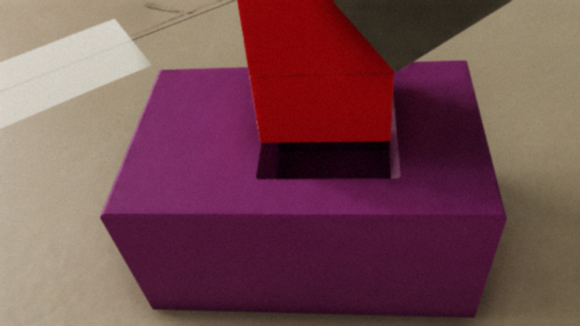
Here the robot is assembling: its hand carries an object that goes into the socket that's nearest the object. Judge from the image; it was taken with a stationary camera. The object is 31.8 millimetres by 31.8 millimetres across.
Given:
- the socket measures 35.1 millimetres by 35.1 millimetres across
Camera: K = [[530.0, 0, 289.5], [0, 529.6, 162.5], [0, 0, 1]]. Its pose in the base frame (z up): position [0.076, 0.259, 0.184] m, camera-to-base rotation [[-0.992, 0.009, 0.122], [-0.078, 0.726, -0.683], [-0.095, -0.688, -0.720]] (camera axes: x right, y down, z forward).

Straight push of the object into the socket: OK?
Not yet. Swing the object's back end 5° closer to the camera, pivoting on its leading end. Shift the object 5 mm closer to the camera. Then push it straight in.

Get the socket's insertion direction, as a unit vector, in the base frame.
[0.00, 0.00, -1.00]

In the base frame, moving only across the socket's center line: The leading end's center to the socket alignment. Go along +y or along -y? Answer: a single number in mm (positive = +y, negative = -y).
5

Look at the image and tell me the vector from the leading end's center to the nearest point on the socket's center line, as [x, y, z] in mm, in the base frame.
[-0.5, 4.6, 0.0]

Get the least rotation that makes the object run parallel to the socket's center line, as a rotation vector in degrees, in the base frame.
[-5, 0, 0]

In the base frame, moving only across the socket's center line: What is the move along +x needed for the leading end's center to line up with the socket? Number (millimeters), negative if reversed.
0
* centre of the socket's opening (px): [328, 129]
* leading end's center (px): [326, 104]
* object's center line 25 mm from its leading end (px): [322, 16]
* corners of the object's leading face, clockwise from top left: [274, 73], [385, 70], [390, 141], [259, 143]
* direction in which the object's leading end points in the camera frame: [0.09, 0.75, 0.66]
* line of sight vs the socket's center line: 47°
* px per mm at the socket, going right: 3.8
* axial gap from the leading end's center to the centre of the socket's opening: 5 mm
